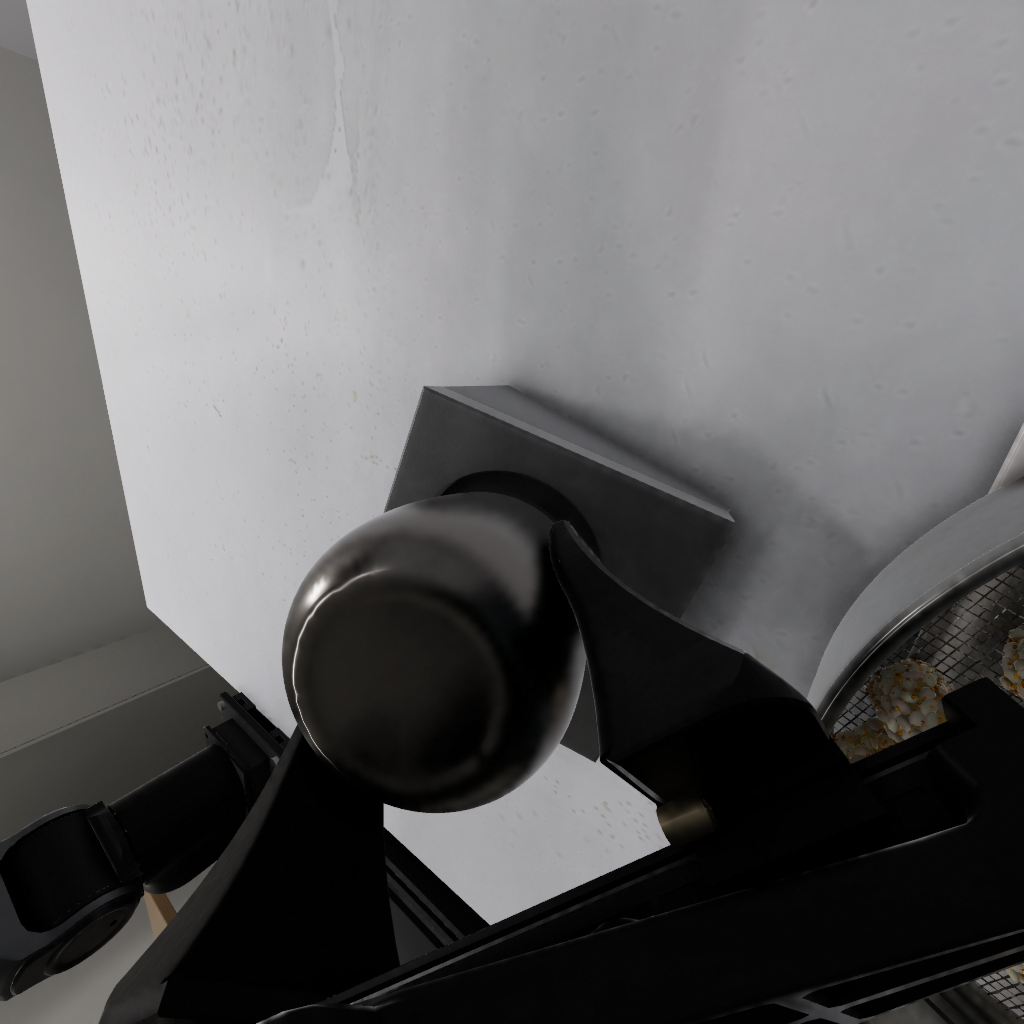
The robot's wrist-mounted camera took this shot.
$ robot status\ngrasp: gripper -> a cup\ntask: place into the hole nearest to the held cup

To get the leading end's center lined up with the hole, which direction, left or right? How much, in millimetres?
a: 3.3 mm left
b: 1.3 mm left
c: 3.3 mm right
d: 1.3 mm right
c

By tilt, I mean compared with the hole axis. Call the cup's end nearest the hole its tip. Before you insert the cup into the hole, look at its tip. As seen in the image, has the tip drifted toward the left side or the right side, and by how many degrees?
The left side, 4 degrees

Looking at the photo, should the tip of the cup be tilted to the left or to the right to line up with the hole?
To the right.

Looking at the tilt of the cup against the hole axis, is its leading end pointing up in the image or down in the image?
down

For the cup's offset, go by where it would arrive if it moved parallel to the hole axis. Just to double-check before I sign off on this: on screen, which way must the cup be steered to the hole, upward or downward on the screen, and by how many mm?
Upward, 4.1 mm

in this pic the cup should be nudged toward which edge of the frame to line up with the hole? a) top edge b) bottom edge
a

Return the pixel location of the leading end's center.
(487, 586)

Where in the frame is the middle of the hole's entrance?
(500, 570)

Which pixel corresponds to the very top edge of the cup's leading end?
(488, 489)

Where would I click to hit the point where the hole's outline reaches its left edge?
(408, 561)

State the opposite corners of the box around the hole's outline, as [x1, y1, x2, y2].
[408, 471, 602, 661]

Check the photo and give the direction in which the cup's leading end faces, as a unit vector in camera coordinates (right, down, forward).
[0.19, -0.15, 0.97]

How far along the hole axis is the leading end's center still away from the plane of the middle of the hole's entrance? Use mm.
6.1 mm

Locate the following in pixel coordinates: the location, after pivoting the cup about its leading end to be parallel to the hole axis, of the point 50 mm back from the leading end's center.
(428, 660)

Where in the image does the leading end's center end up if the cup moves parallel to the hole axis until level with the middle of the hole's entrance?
(492, 580)
